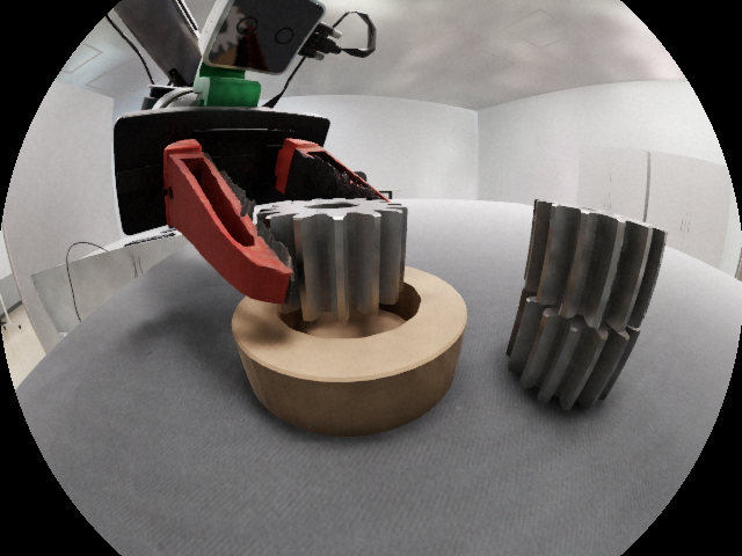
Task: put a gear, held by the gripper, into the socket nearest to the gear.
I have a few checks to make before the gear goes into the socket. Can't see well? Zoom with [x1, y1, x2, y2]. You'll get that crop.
[250, 100, 570, 420]
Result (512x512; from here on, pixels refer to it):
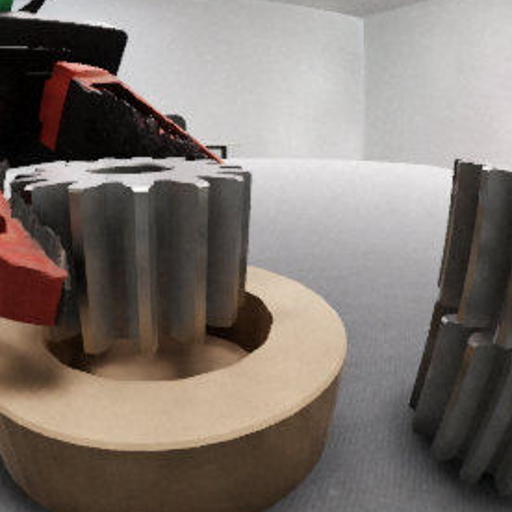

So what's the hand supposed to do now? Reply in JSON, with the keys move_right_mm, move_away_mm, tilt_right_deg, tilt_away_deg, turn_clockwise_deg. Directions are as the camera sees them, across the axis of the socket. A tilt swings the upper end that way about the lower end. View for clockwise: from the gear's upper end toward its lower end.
{"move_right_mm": 3.8, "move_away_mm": -2.5, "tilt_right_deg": -1, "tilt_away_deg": 2, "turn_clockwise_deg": 0}
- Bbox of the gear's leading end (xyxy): [28, 261, 242, 356]
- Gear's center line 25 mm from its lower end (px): (130, 169)
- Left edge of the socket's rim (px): (42, 322)
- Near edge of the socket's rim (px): (164, 381)
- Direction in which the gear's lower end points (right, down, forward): [-0.01, 0.92, 0.39]
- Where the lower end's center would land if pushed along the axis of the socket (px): (136, 310)
